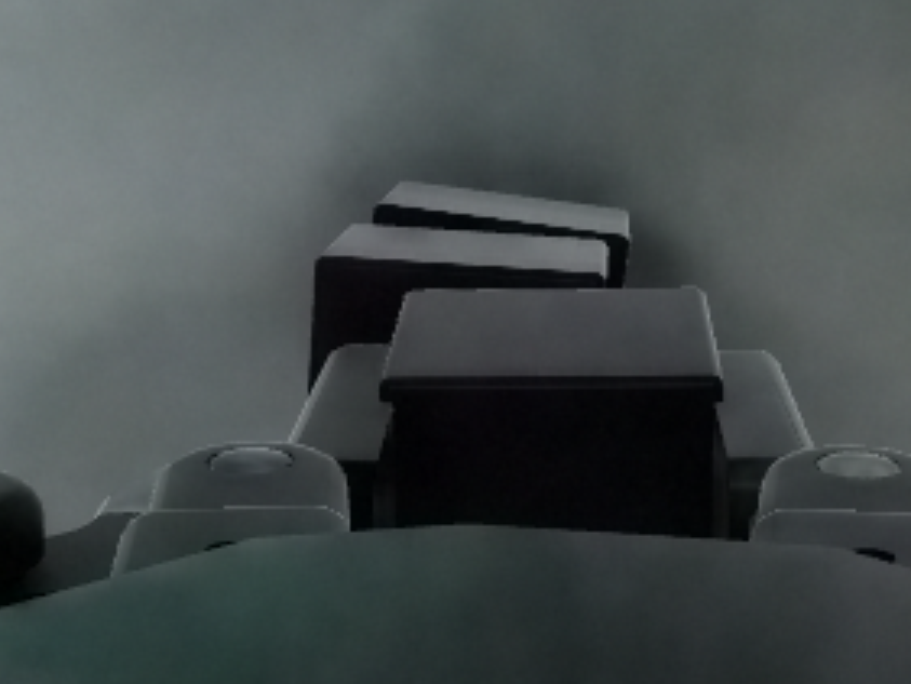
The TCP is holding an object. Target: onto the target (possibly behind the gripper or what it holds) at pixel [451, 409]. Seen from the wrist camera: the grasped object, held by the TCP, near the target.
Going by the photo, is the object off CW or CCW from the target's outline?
It's off 3.8° CCW.
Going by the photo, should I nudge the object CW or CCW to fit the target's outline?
Nudge it 3.8° CW.
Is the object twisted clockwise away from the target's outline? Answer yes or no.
No
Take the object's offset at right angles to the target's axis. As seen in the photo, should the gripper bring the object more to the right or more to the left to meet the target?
It should bring it more to the left.
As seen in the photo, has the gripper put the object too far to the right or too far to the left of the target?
It has put it too far to the right.
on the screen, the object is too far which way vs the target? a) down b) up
a
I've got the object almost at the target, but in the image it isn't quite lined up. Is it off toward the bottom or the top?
bottom
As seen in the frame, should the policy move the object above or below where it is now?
Above
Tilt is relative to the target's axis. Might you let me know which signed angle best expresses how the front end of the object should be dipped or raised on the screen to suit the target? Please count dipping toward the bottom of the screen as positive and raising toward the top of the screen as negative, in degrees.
+7.3°
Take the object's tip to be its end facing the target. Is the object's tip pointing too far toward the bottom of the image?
No
